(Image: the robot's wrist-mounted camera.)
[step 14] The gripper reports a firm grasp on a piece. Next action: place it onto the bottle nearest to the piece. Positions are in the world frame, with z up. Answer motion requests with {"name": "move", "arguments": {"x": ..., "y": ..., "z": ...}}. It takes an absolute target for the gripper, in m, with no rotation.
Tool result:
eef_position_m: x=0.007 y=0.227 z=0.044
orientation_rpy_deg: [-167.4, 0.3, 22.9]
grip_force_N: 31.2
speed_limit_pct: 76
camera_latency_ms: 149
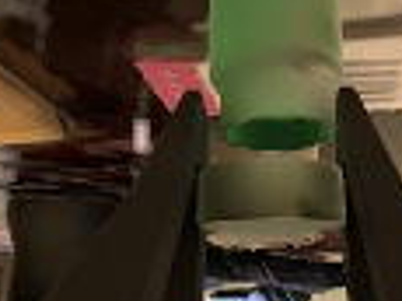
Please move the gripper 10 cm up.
{"name": "move", "arguments": {"x": 0.007, "y": 0.227, "z": 0.144}}
